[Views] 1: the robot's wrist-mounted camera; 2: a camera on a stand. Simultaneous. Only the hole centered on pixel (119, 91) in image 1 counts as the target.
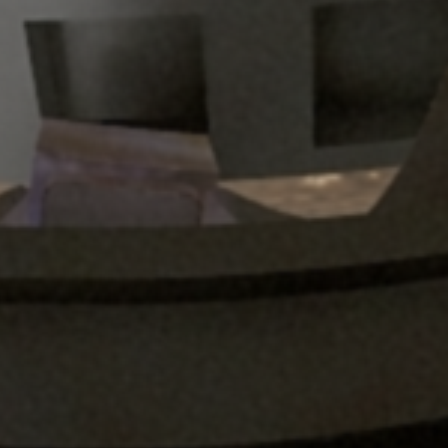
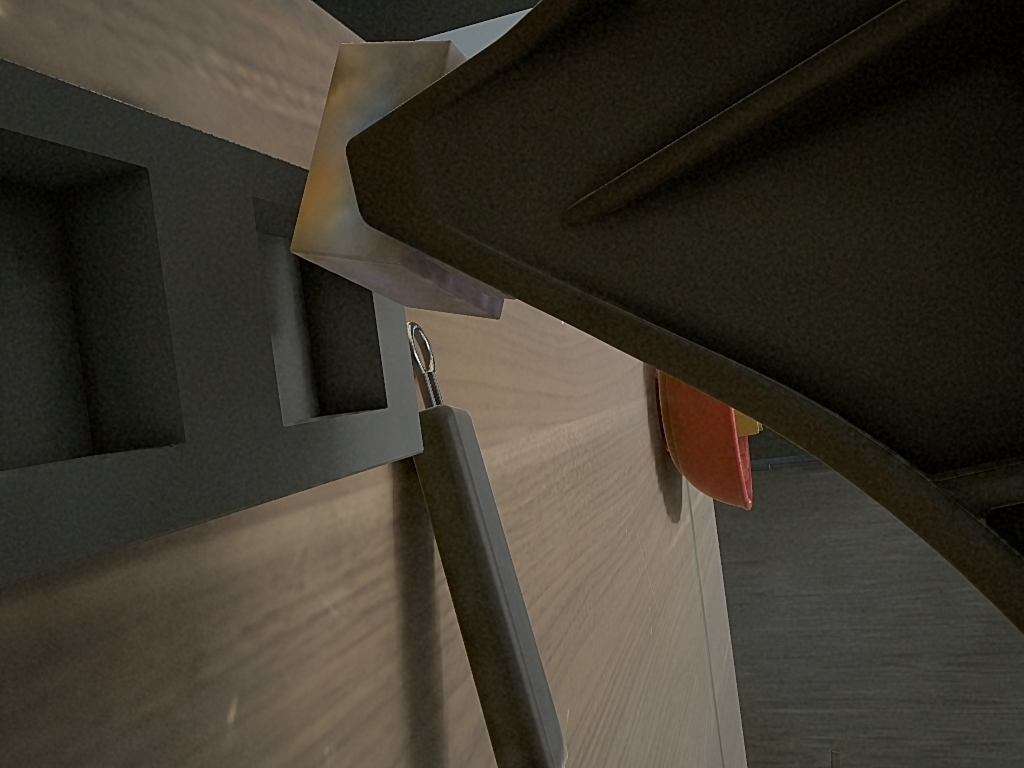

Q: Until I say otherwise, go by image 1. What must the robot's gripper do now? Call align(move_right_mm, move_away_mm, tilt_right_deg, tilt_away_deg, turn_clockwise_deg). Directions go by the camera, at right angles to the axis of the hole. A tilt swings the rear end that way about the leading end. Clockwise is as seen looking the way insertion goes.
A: align(-3.0, -19.1, -4, 17, -13)
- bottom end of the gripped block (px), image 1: [114, 200]
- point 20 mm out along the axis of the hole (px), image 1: [107, 153]
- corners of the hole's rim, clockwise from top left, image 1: [23, 20], [200, 13], [211, 155], [47, 159]
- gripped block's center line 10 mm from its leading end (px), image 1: [114, 222]
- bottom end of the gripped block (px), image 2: [375, 187]
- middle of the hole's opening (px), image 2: [328, 315]
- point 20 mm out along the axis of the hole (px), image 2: [439, 295]
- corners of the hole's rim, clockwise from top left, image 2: [251, 196], [363, 226], [388, 408], [283, 426]
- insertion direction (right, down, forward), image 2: [-0.94, 0.12, 0.31]
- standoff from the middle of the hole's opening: 11 mm
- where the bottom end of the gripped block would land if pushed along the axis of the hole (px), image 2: [318, 200]
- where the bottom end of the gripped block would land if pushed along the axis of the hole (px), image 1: [120, 167]

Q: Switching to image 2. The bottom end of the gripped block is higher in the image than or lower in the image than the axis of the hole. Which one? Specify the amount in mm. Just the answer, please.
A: 18 mm higher

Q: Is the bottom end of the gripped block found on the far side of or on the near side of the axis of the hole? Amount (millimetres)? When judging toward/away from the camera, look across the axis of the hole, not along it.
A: 6 mm to the far side

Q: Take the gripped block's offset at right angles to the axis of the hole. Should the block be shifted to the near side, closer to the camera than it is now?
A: Yes
